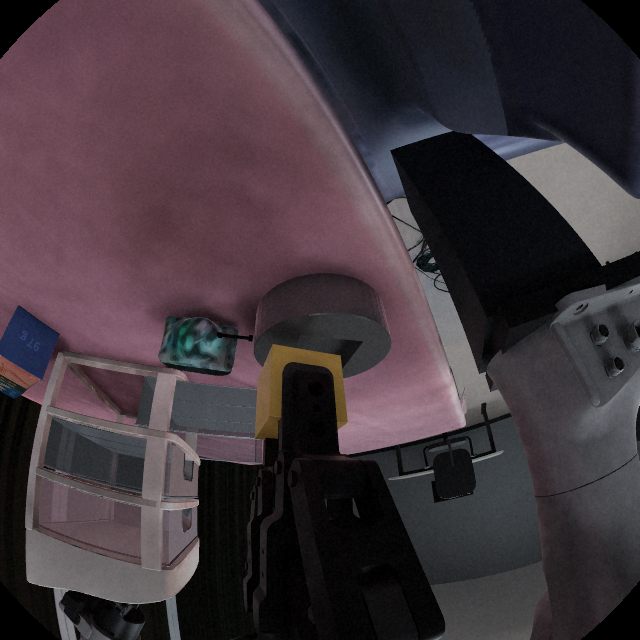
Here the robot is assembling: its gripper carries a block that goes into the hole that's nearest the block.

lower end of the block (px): (296, 368)
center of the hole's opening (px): (323, 354)
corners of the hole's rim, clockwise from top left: (300, 335), (363, 341), (341, 370), (287, 366)
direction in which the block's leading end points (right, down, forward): [-0.05, -0.77, 0.64]
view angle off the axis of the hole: 62°
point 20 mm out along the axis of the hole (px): (325, 384)
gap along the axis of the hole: 22.2 mm
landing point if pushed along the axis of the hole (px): (295, 330)
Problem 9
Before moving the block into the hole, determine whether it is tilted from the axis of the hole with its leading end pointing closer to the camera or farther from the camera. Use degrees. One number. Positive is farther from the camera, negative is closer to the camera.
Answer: 4
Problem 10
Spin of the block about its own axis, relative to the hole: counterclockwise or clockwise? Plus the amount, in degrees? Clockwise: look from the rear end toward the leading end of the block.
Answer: clockwise, 6°
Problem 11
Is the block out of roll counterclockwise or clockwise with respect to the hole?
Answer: clockwise
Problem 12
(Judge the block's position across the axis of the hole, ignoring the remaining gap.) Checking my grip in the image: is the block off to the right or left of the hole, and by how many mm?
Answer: Left, 15.0 mm
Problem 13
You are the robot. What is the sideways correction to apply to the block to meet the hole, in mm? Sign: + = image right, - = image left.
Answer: +15.0 mm
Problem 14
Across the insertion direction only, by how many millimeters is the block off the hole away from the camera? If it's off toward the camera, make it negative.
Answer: -29.0 mm
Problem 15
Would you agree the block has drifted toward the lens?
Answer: Yes
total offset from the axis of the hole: 32.7 mm
